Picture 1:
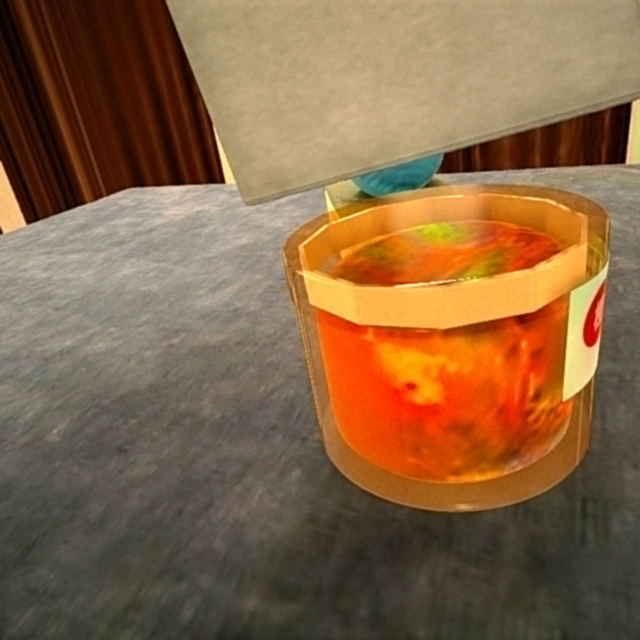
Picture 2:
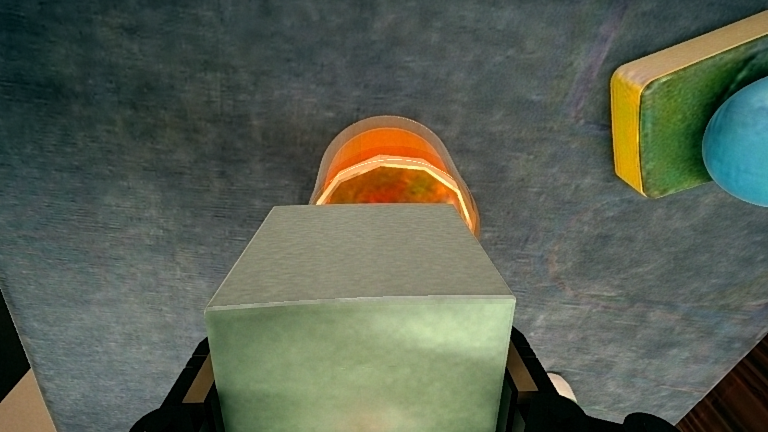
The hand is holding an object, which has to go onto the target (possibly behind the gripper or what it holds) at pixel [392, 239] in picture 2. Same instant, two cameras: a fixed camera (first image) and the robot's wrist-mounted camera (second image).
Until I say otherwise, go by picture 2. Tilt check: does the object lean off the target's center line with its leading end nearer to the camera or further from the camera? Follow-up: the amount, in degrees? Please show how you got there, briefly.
If it were straight, the object would be seen about 41° from end-on
It's seen about 31° from end-on
Its back end leans 41 - 31 = 10° nearer to the camera, so its leading end points further from the camera
Answer: 10° further

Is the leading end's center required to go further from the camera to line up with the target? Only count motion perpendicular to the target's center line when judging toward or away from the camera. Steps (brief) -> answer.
Picture 2: leading end at (365, 281), target at (392, 239)
Picture 1: leading end at (437, 130), target at (434, 222)
Let g be the gap along the axis, d the offset away from picture 2's camera, and s the offset to the right in picture 2
s ≈ -13.0 mm
In picture 2 it looks 16.7 mm out along the axis: 0.57 g + 0.82 d + 0.05 s = 16.7
In picture 1 it looks 20.7 mm out along the axis: 0.96 g - 0.03 d + 0.29 s = 20.7
Solving: g = 25.6 mm, d = 3.4 mm
Answer: no
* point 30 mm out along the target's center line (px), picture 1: (426, 106)
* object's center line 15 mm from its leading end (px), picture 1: (422, 62)
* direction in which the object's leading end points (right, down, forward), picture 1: [0.31, 0.88, 0.37]
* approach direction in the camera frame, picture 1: [0.16, 0.89, 0.43]
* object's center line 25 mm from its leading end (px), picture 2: (365, 317)
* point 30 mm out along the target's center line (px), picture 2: (396, 280)
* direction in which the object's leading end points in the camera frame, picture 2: [-0.04, -0.37, 0.93]
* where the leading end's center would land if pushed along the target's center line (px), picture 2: (365, 246)
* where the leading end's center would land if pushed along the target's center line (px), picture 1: (444, 237)

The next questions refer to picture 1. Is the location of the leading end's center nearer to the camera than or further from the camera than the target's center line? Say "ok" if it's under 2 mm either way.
nearer

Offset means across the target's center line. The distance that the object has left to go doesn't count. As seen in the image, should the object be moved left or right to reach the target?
Left

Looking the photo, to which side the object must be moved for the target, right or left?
Left
